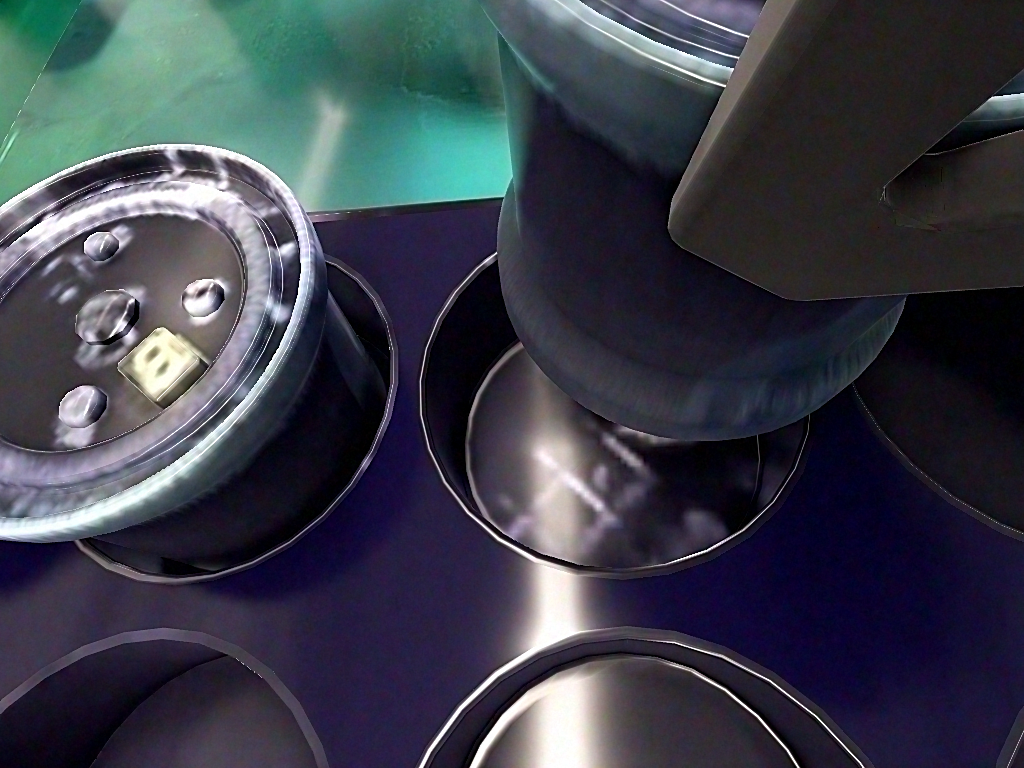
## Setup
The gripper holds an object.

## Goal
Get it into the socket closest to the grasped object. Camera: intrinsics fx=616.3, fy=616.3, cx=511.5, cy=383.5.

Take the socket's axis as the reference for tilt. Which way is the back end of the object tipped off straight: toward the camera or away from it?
The back end is tipped toward the camera.
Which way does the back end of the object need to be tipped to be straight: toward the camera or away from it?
The back end needs to be tipped away from the camera.
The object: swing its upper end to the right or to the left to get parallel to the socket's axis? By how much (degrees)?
5° left
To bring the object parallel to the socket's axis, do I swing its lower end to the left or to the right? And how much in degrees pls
5° right
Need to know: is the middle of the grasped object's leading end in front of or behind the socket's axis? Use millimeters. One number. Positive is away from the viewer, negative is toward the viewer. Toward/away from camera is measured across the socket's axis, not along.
20.7
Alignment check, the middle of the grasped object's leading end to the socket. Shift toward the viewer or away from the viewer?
toward
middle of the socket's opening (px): (606, 372)
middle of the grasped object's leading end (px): (684, 266)
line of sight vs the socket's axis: 28°
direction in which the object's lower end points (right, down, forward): [0.05, 0.37, 0.93]
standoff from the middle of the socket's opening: 7.5 mm
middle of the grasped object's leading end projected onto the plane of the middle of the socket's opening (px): (680, 289)
